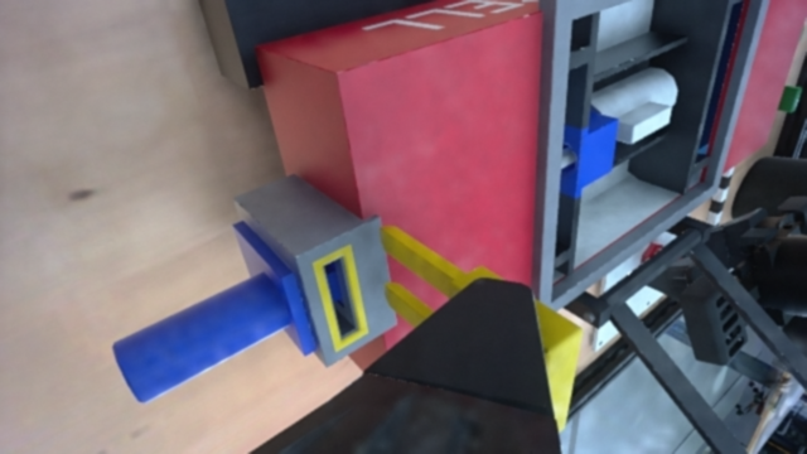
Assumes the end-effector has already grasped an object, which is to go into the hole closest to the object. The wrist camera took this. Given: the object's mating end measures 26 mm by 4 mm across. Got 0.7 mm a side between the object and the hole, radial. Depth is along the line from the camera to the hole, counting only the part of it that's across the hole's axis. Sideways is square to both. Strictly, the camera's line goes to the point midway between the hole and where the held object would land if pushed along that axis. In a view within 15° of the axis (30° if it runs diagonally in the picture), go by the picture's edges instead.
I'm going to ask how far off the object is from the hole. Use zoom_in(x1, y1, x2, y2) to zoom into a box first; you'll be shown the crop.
zoom_in(250, 30, 640, 420)
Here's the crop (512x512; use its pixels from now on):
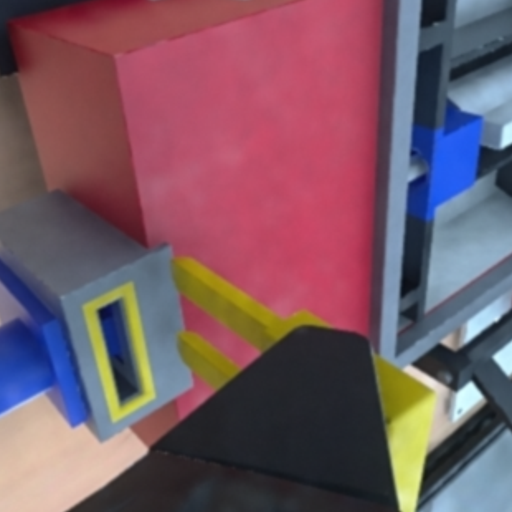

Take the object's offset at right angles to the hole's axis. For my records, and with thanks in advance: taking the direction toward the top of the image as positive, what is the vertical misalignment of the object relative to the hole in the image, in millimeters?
+16 mm

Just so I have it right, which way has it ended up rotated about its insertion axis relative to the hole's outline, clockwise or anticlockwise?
Clockwise

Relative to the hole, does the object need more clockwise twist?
No.

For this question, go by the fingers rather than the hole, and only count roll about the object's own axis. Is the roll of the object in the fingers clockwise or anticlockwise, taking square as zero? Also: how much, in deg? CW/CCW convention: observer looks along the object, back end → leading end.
5 deg clockwise

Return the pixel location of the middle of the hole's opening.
(122, 355)

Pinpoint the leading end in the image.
(176, 304)

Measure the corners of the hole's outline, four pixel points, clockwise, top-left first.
(96, 311), (123, 297), (144, 394), (120, 409)

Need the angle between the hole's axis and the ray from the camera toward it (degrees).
45

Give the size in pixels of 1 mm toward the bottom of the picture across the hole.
4.6

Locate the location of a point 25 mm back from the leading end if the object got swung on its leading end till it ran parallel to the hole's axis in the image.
(251, 360)

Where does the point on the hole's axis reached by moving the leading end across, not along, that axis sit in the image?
(130, 363)

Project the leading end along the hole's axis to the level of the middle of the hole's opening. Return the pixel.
(167, 297)
